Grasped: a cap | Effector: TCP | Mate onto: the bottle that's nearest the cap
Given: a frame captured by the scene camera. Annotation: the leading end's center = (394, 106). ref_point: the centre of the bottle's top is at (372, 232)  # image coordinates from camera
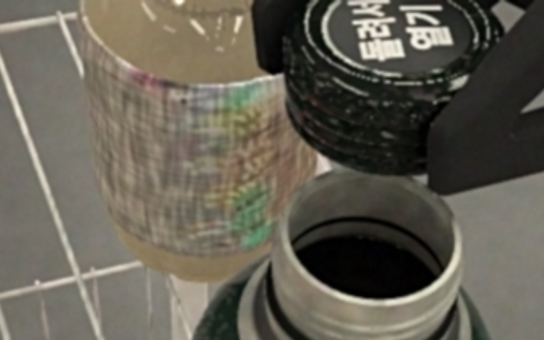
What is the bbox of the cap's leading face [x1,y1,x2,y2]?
[284, 41, 501, 179]

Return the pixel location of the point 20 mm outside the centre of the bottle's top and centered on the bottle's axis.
(388, 151)

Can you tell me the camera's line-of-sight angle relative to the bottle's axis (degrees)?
41.1 degrees

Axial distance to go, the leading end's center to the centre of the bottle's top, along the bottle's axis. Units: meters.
0.0122 m

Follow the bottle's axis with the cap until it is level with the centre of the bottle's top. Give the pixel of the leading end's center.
(385, 155)

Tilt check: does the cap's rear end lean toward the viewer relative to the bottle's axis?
no

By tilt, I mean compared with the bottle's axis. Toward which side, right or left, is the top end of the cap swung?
left

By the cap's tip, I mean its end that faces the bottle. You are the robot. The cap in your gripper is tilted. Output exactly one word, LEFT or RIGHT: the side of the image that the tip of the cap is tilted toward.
RIGHT

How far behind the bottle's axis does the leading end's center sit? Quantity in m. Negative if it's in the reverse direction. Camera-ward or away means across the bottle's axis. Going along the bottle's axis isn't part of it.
0.0189

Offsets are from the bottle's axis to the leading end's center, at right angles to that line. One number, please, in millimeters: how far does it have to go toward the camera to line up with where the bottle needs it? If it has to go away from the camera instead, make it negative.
+18.9 mm
